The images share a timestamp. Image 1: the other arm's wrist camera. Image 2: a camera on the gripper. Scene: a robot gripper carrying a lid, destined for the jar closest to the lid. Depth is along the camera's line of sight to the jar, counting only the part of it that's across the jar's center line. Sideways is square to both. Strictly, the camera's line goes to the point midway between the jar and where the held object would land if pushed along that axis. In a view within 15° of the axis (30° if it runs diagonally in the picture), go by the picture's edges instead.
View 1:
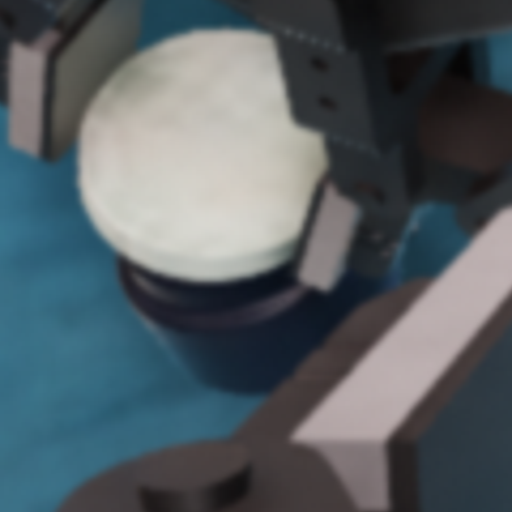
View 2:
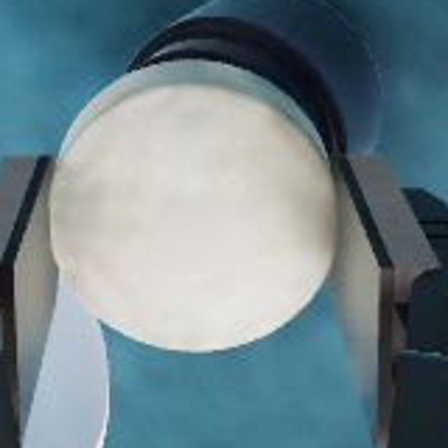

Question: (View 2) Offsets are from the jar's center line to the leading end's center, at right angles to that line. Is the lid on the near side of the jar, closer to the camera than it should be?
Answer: Yes
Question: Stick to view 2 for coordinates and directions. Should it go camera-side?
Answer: No.
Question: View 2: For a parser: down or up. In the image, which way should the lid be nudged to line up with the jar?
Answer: up
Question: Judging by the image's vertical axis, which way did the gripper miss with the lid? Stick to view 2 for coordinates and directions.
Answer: Down
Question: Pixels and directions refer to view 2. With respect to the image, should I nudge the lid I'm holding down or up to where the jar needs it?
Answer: up
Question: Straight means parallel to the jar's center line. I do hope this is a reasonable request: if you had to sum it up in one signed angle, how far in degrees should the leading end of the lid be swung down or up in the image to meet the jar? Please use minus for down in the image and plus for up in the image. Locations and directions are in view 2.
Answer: -18.6°
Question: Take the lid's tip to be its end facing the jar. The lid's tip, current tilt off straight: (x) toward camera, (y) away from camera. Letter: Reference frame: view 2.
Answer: y
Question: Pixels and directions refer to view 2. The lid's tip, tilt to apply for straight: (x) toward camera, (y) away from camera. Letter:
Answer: x
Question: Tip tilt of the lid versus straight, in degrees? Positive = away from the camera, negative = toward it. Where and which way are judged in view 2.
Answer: +16.4°
